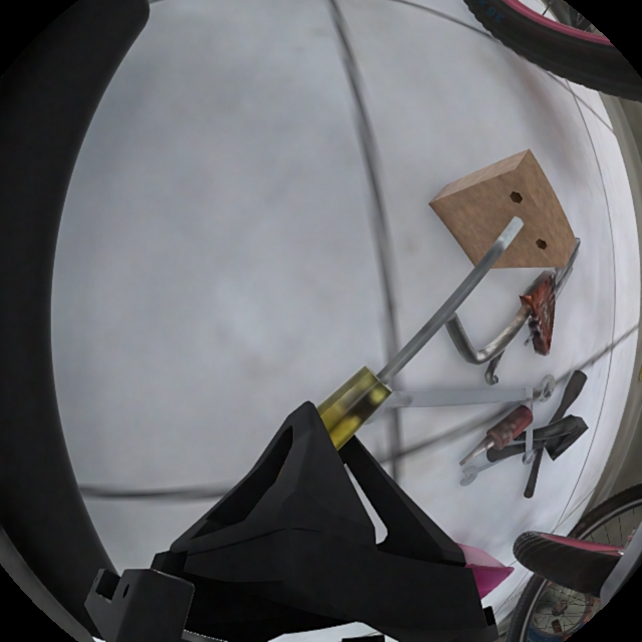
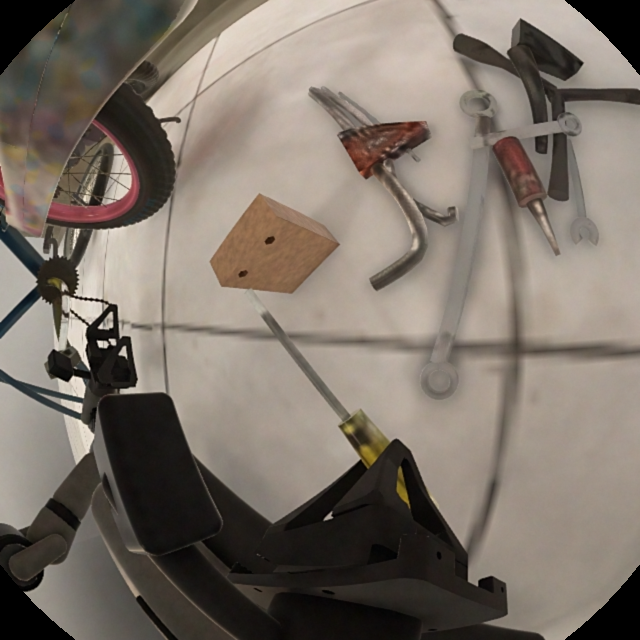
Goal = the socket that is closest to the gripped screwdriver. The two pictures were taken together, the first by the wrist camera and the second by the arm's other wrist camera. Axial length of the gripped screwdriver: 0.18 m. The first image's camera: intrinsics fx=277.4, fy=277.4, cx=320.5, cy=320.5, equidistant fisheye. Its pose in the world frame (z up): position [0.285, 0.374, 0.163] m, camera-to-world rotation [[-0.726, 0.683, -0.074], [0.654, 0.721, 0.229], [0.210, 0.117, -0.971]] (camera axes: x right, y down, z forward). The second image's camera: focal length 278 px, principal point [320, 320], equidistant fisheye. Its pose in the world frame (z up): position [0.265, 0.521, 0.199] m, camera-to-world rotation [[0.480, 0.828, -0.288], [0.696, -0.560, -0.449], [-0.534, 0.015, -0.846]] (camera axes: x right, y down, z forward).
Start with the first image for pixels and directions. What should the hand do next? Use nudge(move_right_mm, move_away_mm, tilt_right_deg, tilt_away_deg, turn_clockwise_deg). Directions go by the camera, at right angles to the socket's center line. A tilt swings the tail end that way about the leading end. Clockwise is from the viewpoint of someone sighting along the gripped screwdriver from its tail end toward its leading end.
nudge(-7.2, 5.4, 3, -7, 0)
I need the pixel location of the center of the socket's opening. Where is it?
[516, 197]
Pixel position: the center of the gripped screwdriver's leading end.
[518, 221]
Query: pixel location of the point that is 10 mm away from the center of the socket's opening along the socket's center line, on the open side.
[509, 207]
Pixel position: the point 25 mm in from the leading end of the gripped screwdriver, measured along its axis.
[492, 256]
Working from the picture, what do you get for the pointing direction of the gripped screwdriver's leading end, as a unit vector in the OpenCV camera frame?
[0.69, -0.72, -0.07]
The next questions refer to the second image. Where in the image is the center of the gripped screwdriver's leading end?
[248, 291]
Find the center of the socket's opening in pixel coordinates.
[243, 273]
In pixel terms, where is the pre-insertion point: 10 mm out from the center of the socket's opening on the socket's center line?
[248, 284]
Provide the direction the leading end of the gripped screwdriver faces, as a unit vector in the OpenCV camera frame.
[-0.60, -0.77, 0.22]
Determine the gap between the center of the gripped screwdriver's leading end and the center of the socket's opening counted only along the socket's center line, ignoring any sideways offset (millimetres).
19.9
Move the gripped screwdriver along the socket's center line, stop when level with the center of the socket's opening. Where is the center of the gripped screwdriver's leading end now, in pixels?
[236, 269]
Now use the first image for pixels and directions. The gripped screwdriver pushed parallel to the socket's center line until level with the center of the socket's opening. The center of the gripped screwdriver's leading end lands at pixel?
[531, 199]
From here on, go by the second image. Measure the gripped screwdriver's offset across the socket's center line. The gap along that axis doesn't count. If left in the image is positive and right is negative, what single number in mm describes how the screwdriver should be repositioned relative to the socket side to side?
-2.4 mm
